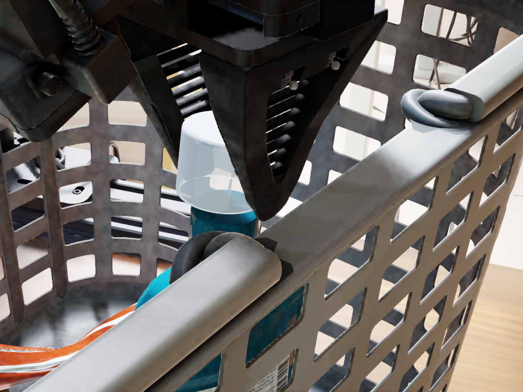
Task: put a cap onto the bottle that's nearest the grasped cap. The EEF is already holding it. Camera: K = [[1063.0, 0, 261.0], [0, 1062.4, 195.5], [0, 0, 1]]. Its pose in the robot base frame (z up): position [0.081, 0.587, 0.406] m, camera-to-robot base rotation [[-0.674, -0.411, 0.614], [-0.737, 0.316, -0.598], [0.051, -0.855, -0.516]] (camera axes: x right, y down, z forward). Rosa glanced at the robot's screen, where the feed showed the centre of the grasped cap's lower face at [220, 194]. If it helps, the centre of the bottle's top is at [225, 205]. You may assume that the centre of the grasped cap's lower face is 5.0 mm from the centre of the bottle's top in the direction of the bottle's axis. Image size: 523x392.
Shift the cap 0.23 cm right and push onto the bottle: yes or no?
No. Tilt the cap's top 5° left and 5° to the near side, pivoting on its leading end. Then make that move, and push it straight on.
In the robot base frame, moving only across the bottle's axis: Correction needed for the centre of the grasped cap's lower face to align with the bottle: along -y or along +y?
-y
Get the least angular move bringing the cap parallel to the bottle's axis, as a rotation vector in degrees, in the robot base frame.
[-7, -1, 0]
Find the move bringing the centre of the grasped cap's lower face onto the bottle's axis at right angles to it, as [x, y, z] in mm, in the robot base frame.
[-1.2, -1.9, 0.0]
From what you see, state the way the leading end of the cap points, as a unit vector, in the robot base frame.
[-0.01, 0.12, -0.99]
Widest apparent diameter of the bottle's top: 70 px
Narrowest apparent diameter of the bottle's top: 36 px
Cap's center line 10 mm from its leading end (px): [223, 169]
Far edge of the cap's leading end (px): [220, 175]
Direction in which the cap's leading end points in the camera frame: [-0.13, 0.89, 0.43]
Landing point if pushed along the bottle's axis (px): [219, 205]
